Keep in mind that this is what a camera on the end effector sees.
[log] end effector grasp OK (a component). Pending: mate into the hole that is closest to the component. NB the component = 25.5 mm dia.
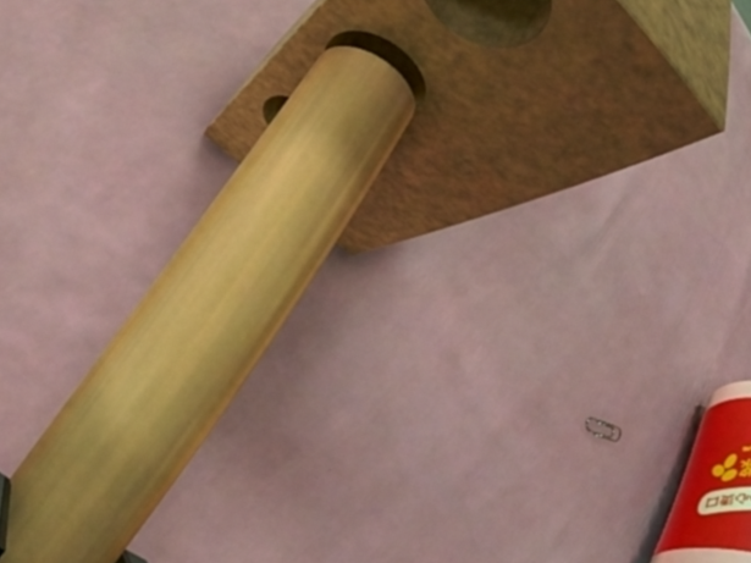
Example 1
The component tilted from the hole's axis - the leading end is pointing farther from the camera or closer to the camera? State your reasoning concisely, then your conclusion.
If it were straight, the component would be seen about 53° from end-on
It's seen about 57° from end-on
Its rear end leans 57 - 53 = 4° farther from the camera, so its leading end points closer to the camera
=> Closer
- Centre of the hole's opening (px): (374, 75)
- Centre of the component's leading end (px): (367, 84)
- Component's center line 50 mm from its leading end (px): (248, 261)
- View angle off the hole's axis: 52°
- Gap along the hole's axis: 3.2 mm
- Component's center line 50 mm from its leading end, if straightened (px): (251, 256)
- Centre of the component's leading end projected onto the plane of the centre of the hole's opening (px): (373, 75)
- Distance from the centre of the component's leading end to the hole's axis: 0.1 mm
